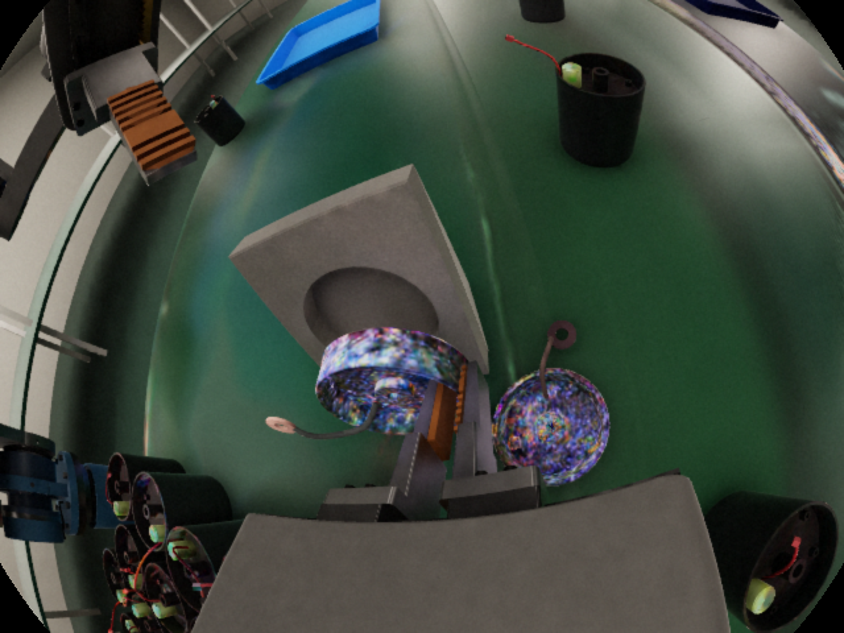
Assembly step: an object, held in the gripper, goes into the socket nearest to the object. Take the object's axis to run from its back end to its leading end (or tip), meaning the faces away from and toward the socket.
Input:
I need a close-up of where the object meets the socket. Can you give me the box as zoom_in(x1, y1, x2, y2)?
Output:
zoom_in(230, 160, 590, 520)
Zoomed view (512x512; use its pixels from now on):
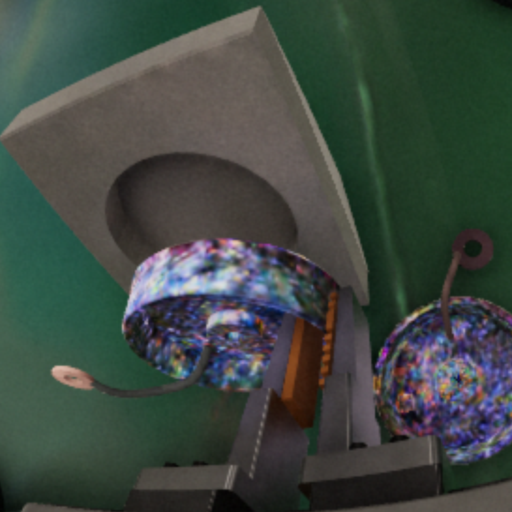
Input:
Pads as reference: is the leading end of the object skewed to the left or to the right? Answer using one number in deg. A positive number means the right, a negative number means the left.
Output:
+3
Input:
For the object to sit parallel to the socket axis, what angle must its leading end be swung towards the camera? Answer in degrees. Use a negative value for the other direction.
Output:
-4
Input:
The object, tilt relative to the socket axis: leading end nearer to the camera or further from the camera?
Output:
nearer
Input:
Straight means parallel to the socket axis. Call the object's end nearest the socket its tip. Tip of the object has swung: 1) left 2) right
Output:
1
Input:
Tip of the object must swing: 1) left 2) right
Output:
2
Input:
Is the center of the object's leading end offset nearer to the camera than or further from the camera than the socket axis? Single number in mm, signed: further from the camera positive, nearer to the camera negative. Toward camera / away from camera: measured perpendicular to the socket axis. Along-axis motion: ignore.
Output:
-6.5
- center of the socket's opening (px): (198, 233)
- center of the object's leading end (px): (238, 301)
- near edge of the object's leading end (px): (258, 238)
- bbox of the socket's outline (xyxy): [105, 152, 297, 293]
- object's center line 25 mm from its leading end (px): (230, 367)
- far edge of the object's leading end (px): (224, 345)
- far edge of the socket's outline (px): (189, 290)
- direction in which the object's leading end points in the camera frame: [0.06, -0.75, 0.66]
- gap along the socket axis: 33.8 mm
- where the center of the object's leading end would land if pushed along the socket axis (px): (249, 232)
